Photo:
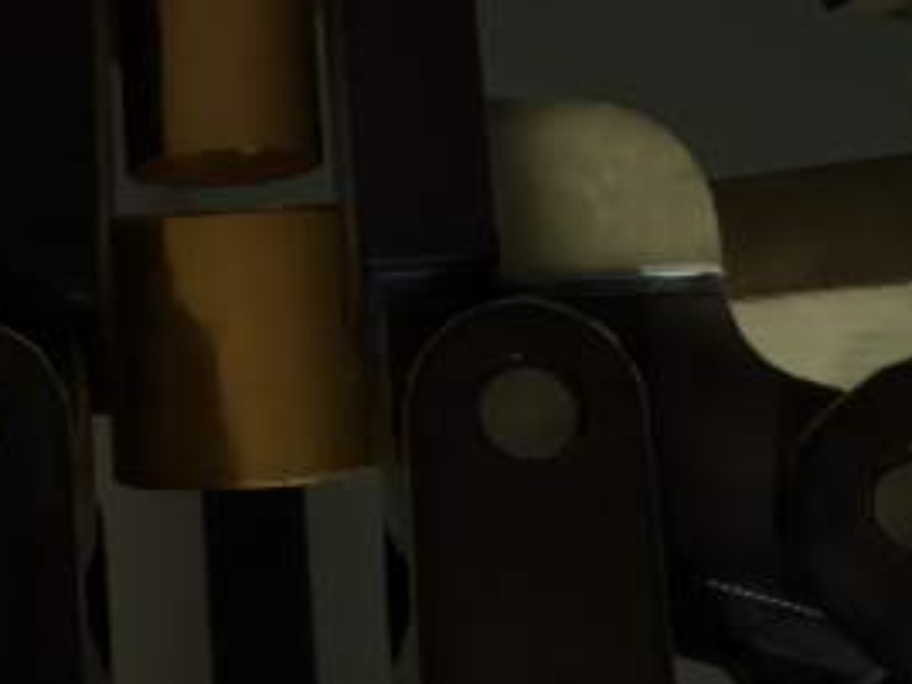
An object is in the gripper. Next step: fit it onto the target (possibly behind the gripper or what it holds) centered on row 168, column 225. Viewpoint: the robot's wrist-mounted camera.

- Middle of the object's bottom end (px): x=230, y=210
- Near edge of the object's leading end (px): x=230, y=207
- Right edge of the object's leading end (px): x=361, y=202
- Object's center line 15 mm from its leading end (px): x=245, y=470
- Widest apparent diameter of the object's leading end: 264 px
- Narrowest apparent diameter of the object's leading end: 5 px
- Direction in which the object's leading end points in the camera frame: [-0.06, -1.00, 0.06]
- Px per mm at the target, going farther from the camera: 3.3
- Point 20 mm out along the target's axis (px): x=246, y=515
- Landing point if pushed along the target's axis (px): x=227, y=168

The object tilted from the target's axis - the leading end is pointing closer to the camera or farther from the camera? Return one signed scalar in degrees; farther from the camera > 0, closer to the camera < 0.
-9

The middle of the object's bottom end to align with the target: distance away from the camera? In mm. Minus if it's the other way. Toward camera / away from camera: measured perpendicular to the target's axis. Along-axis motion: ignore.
0
